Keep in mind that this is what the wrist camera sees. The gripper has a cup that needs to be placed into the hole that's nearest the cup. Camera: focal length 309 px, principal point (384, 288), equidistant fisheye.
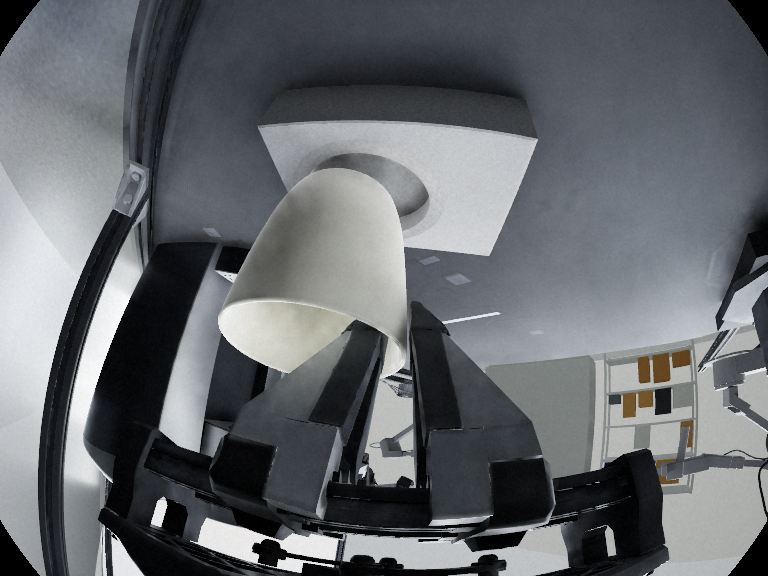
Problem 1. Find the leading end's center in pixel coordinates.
(343, 209)
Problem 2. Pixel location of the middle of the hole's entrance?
(366, 199)
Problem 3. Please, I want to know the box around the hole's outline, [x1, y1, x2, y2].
[306, 153, 429, 233]
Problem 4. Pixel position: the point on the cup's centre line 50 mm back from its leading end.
(325, 279)
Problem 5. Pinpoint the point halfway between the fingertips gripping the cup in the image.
(400, 305)
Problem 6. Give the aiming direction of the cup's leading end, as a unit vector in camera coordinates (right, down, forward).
[0.08, -0.82, 0.57]
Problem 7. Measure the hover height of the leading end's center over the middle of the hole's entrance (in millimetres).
6.7 mm
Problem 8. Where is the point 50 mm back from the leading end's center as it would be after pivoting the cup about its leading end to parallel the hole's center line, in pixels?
(322, 289)
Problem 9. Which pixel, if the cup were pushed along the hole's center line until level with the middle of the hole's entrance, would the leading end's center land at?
(345, 201)
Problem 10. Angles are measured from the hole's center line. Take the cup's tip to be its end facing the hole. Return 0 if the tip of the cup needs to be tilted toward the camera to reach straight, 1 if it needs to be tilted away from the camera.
0
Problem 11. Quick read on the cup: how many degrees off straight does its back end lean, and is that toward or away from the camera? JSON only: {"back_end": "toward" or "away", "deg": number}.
{"back_end": "toward", "deg": 12}
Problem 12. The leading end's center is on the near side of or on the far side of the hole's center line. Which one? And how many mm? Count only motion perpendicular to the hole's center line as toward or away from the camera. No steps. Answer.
Far side, 6.4 mm
